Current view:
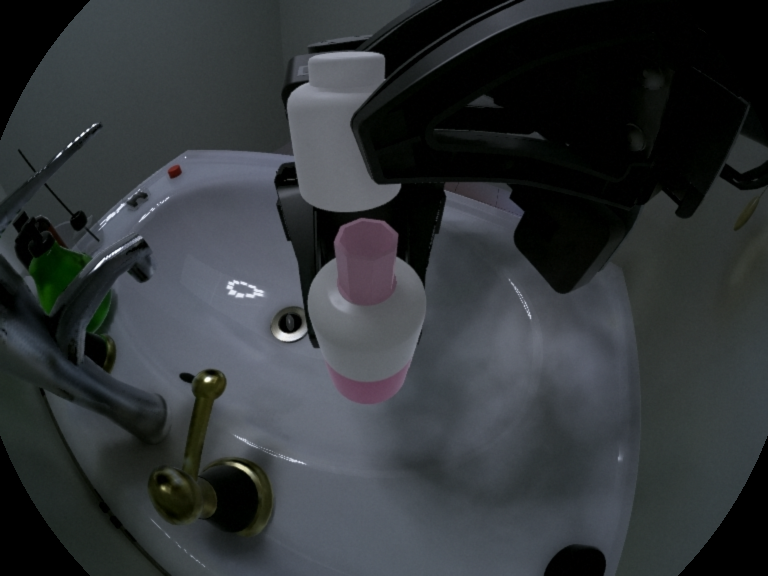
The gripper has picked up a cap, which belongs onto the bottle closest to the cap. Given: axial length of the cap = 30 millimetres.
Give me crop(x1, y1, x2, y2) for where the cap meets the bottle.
crop(250, 10, 580, 340)
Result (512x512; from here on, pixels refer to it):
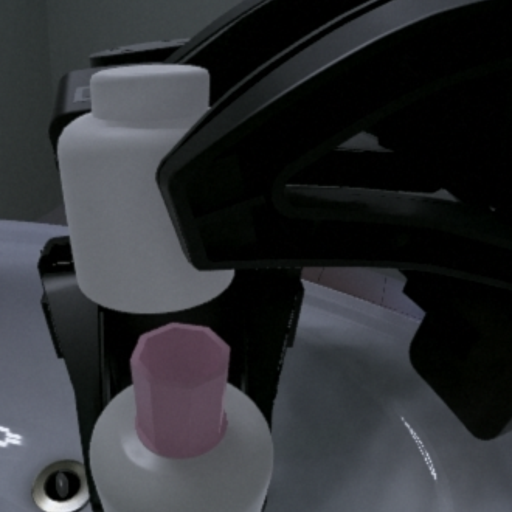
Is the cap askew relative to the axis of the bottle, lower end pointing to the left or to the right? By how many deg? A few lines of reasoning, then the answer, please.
Lower end at (155, 266)
20 mm back along its center line: (150, 138)
If it were straight, that would be at (152, 138)
The difference has a component of 1.9 px to the left
At about 7.92 px/mm, that's 1.9 / 7.92 = 0.2 mm
Its top leans asin(0.2 / 20) = 1° that way, so its lower end points to the right
=> Right, 1°
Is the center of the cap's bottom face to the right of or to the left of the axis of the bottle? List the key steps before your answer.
Lower end at (155, 266), bottle at (181, 353)
Gap along the axis ≈ 19.6 mm
Pushed straight on, it lands at (158, 361)
Its miss has a component of 22.9 px to the left
Scale that way ≈ 5.52 px/mm
Offset = 22.9 / 5.52 = 4.1 mm
=> Left
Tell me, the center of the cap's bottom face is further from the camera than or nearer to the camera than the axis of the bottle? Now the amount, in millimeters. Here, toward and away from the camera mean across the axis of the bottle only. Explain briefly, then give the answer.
Lower end at (155, 266), bottle at (181, 353)
Gap along the axis ≈ 19.6 mm
Pushed straight on, it lands at (158, 361)
Its miss has a component of 7.3 px nearer to the camera
Scale that way ≈ 3.72 px/mm
Offset = 7.3 / 3.72 = 2.0 mm
=> Nearer, 2.0 mm
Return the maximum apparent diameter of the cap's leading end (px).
157 px
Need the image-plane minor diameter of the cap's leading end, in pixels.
80 px
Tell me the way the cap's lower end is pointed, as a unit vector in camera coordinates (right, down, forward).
[-0.03, 0.61, 0.79]
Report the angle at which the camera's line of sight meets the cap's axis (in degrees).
59°
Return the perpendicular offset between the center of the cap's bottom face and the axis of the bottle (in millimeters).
4.6 mm
